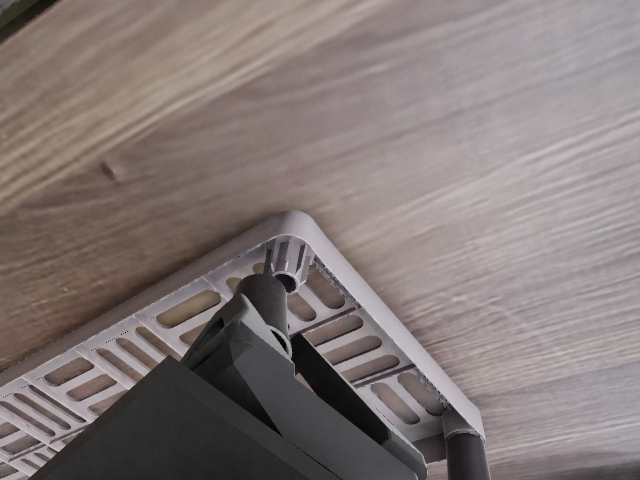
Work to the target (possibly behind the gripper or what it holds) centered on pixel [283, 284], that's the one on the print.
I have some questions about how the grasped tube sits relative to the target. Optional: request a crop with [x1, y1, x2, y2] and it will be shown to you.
[220, 250, 330, 360]
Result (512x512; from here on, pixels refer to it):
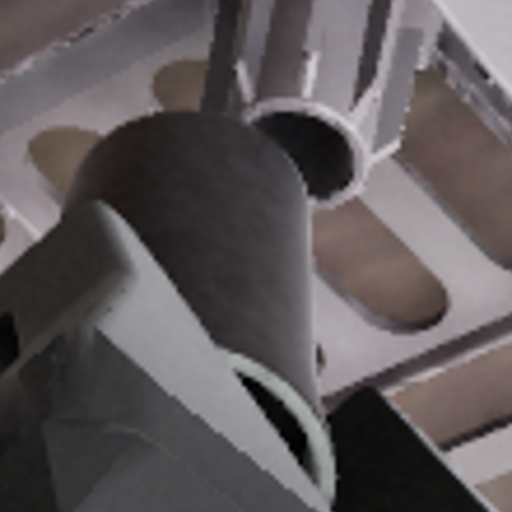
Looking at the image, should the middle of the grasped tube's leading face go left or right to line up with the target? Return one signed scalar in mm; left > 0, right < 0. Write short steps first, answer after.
Leading end at [189, 205], target at [293, 159]
Gap along the axis ≈ 4.9 mm
Pushed straight on, it lands at [198, 170]
Its miss has a component of 89.8 px left
Scale that way ≈ 10.62 px/mm
Offset = 89.8 / 10.62 = 8.5 mm
Final answer: -8.5
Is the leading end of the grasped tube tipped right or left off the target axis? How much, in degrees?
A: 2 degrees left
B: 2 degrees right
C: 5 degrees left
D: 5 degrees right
C
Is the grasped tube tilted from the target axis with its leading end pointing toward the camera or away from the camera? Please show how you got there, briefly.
If it were straight, the grasped tube would be seen about 45° from end-on
It's seen about 33° from end-on
Its tail end leans 45 - 33 = 12° toward the camera, so its leading end points away from the camera
Final answer: Away
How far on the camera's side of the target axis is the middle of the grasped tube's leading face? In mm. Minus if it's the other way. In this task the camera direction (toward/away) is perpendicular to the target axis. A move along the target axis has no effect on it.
-4.2
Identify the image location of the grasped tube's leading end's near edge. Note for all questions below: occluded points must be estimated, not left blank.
[210, 103]
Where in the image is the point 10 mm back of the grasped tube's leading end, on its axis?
[182, 266]
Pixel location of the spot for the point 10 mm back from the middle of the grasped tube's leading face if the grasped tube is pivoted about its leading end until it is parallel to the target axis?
[168, 282]
